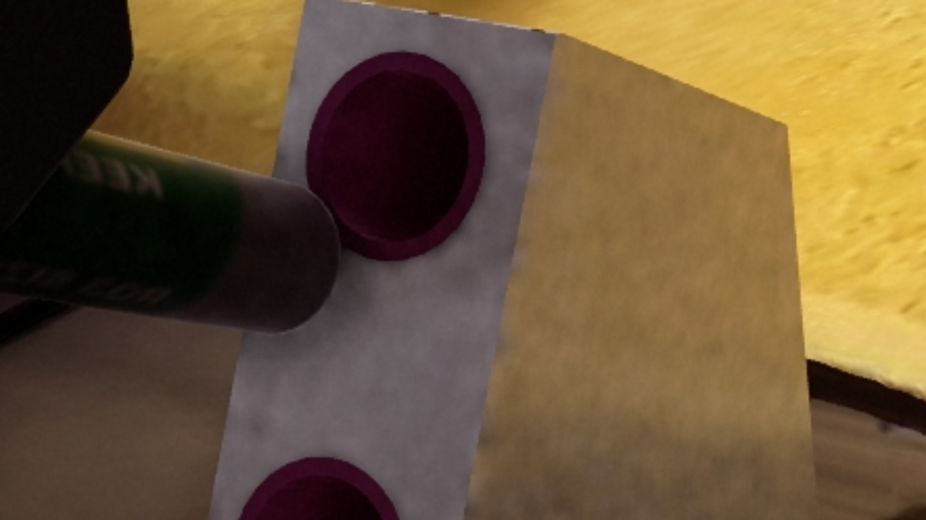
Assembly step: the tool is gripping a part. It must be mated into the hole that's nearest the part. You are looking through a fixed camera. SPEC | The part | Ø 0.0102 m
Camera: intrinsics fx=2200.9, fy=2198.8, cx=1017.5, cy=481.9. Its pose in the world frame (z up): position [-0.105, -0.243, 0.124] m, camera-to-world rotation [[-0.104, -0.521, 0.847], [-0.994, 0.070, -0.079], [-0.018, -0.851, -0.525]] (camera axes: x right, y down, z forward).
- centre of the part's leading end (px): (281, 259)
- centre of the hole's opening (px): (394, 156)
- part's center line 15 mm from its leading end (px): (121, 226)
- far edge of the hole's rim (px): (323, 141)
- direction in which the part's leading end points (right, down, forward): [0.33, 0.04, 0.94]
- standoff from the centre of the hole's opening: 5.3 mm
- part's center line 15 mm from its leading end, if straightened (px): (120, 230)
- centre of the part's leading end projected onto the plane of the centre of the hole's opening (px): (330, 268)
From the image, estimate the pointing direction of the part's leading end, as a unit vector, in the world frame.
[0.75, -0.40, -0.53]
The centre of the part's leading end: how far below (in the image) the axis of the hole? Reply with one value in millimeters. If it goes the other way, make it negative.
8.5
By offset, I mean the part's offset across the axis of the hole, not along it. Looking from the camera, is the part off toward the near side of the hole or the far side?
Far side
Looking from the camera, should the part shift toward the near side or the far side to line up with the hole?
Near side
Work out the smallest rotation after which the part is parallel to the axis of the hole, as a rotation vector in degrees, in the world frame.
[0, -1, 0]
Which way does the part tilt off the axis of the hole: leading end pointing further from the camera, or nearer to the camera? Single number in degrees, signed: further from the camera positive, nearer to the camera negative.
0
